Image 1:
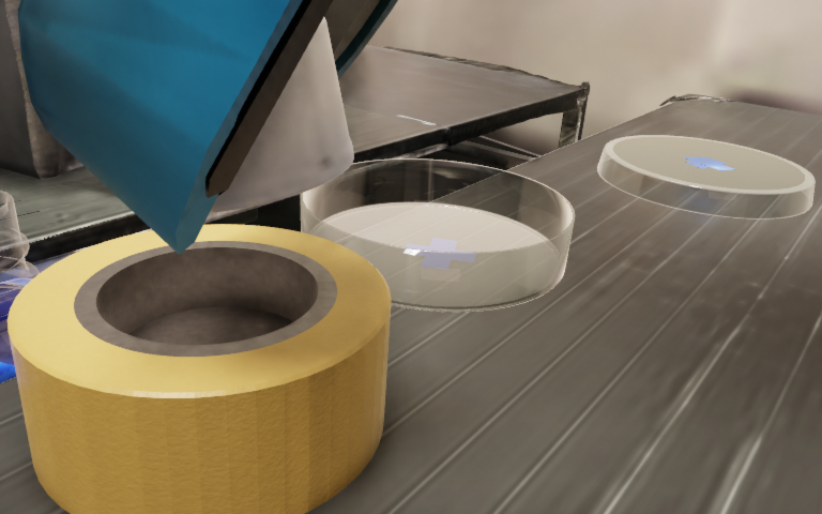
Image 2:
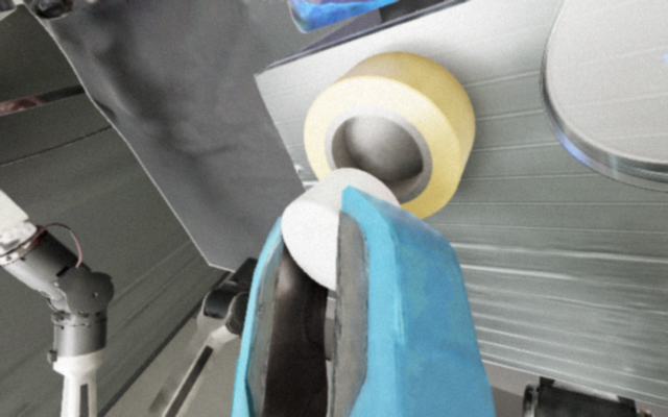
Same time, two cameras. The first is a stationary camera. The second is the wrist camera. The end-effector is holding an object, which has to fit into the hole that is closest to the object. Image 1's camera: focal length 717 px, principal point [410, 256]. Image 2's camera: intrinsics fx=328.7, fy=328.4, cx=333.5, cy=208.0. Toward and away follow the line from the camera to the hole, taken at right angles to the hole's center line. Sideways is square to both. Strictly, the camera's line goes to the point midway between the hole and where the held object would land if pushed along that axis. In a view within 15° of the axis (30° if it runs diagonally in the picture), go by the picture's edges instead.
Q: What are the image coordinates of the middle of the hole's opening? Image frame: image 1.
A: [211, 289]
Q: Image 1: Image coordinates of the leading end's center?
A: [243, 175]
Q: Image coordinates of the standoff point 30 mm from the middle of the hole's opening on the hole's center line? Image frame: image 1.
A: [203, 144]
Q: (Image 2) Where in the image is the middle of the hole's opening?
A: [374, 160]
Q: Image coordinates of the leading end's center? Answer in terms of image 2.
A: [359, 214]
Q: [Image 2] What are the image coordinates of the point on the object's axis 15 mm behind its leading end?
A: [337, 233]
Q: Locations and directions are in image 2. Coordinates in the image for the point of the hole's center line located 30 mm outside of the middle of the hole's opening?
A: [345, 201]
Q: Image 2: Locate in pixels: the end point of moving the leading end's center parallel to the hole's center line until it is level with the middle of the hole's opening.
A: [382, 178]
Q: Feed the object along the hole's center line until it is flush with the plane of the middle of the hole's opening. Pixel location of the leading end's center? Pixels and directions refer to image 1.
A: [247, 303]
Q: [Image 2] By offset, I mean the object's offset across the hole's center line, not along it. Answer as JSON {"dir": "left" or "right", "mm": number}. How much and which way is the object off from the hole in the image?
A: {"dir": "right", "mm": 7.3}
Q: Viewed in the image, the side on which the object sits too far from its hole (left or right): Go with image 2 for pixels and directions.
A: Right
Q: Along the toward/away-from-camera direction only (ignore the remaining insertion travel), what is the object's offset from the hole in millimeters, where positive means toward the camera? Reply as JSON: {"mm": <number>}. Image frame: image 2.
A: {"mm": -6.0}
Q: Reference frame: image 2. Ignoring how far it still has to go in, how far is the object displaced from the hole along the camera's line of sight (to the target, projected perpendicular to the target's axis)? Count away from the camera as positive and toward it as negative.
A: +6.0 mm
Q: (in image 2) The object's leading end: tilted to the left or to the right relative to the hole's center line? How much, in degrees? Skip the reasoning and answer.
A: 11° right
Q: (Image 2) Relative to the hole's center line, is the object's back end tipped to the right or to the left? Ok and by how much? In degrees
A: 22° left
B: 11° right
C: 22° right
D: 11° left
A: D
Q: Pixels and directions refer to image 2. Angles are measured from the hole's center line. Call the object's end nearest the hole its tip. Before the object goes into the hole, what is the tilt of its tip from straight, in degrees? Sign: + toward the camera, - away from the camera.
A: -2°
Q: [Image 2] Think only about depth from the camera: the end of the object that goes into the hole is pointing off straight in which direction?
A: Away from the camera
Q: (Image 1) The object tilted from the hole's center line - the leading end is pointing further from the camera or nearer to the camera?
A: Nearer
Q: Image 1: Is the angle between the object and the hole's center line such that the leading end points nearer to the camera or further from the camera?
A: Nearer
